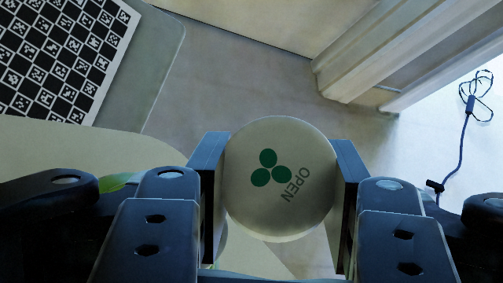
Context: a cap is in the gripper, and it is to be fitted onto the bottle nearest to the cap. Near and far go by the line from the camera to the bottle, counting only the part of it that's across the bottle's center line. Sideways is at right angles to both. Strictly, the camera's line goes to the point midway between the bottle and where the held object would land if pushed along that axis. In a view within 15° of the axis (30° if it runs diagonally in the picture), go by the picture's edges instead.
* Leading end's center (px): (277, 186)
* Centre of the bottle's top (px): (187, 226)
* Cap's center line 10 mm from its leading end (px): (277, 179)
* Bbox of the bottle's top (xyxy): [142, 182, 228, 272]
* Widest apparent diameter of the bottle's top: 91 px
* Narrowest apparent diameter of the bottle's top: 85 px
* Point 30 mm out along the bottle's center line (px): (233, 197)
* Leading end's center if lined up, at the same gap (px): (210, 211)
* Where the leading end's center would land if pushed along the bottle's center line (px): (249, 202)

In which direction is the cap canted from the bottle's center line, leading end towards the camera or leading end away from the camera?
Away

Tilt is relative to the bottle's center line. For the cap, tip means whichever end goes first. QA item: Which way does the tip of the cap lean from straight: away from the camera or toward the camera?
The tip leans 28° away from the camera.

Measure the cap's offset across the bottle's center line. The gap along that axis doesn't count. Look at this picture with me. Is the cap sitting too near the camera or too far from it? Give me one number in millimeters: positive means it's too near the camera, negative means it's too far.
-21.0 mm

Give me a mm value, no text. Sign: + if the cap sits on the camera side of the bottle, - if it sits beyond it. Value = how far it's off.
-21.0
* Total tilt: 29°
